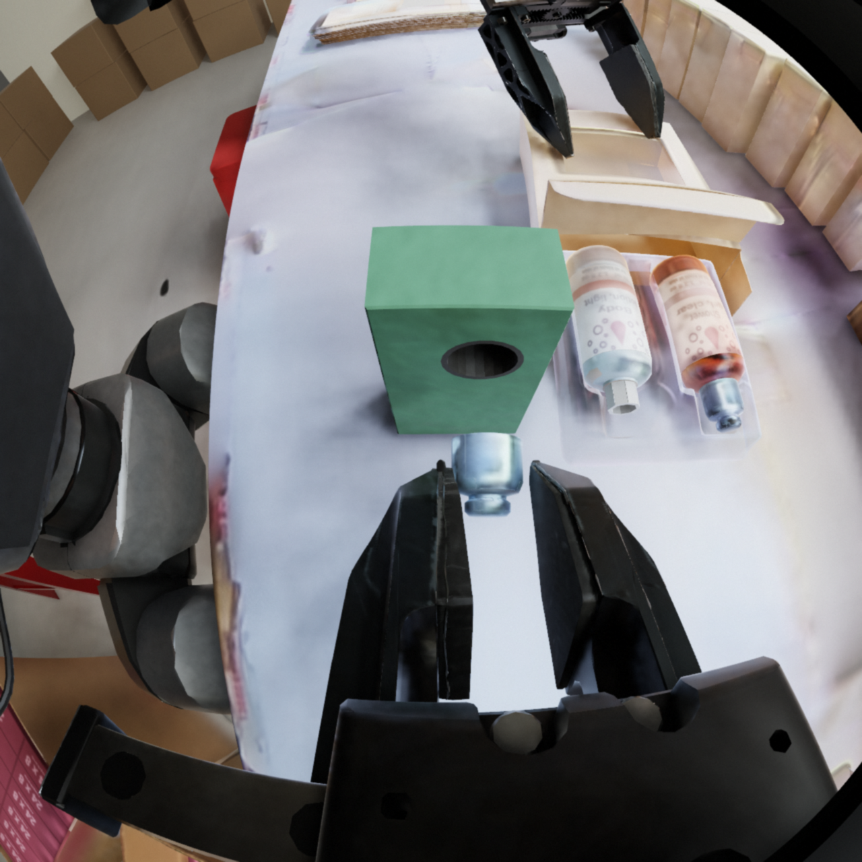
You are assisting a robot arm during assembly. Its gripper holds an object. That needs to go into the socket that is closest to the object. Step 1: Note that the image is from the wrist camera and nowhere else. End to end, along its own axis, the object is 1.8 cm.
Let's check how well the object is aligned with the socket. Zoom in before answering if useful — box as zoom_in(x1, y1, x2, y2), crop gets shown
zoom_in(320, 320, 580, 580)
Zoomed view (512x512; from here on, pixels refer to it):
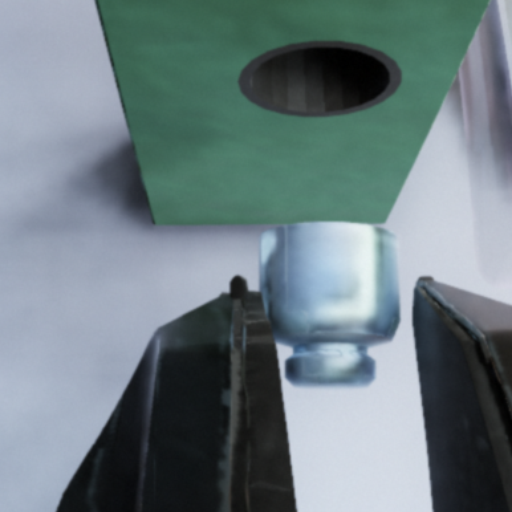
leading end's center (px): (328, 237)
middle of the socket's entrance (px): (320, 81)
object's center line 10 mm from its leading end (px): (330, 317)
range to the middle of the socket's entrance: 11.9 cm
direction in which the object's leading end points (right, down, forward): [0.01, -0.96, 0.27]
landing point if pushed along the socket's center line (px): (320, 75)
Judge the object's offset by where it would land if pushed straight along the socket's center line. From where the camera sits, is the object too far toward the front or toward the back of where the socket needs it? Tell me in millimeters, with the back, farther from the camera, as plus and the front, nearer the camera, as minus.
-1.8 mm
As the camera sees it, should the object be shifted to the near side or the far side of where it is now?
the far side
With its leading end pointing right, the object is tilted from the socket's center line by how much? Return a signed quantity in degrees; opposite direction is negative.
1.3
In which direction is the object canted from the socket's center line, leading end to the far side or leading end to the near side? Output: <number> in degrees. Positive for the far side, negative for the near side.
-3.9
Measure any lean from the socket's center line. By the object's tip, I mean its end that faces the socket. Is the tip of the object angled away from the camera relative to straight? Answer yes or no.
no
